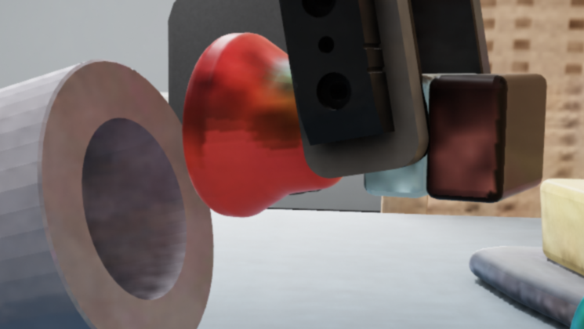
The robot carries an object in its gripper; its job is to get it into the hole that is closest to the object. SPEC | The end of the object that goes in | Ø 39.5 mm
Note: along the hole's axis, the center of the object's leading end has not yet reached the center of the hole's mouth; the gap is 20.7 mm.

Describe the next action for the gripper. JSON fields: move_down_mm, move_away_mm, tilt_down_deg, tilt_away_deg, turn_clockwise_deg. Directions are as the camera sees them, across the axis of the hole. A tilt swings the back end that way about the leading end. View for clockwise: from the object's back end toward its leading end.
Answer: {"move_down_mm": 13.0, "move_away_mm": -10.7, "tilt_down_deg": -14, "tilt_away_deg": 5, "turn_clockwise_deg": 0}
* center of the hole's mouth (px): [138, 208]
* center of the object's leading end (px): [227, 125]
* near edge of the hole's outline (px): [86, 223]
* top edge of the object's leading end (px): [224, 34]
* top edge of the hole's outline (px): [115, 117]
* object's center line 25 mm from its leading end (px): [332, 128]
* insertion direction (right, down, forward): [-0.85, 0.18, 0.50]
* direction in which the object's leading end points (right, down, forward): [-0.84, -0.08, 0.54]
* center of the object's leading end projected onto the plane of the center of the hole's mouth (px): [148, 145]
